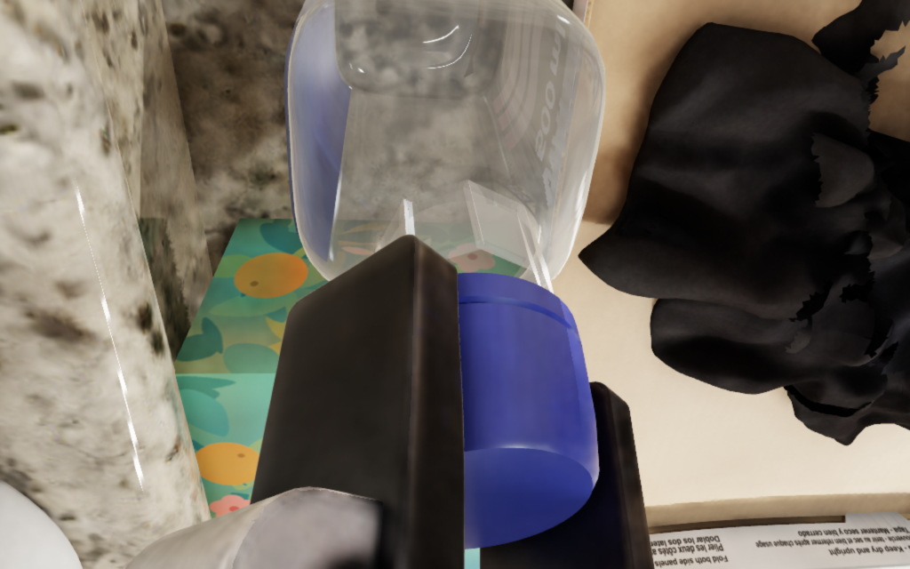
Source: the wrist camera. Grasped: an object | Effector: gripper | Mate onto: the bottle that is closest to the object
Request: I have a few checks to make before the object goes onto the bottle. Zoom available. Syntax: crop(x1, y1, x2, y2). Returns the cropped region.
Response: crop(160, 79, 650, 569)
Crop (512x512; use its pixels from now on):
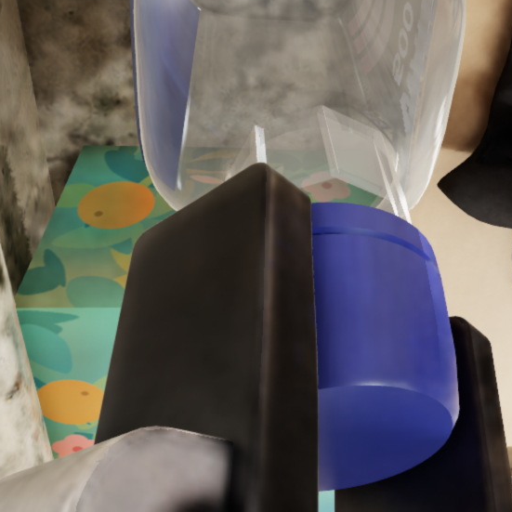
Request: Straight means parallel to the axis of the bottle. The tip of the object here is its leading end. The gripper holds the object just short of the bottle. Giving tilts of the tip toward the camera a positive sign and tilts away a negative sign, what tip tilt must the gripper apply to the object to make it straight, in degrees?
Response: -11°
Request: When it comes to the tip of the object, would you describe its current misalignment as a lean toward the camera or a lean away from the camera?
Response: Toward
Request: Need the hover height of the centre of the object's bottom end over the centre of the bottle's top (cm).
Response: 0.5
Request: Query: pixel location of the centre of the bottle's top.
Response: (323, 251)
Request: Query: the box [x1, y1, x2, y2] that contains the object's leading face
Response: [184, 196, 434, 350]
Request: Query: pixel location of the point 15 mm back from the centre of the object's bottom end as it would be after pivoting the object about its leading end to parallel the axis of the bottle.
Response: (324, 374)
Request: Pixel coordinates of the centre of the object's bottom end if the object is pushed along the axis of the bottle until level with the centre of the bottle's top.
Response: (307, 256)
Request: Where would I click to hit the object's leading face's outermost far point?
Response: (323, 348)
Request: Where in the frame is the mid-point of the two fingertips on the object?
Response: (324, 289)
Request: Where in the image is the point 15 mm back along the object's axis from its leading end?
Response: (327, 389)
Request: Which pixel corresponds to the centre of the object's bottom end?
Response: (311, 282)
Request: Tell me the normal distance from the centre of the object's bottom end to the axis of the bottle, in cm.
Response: 0.2
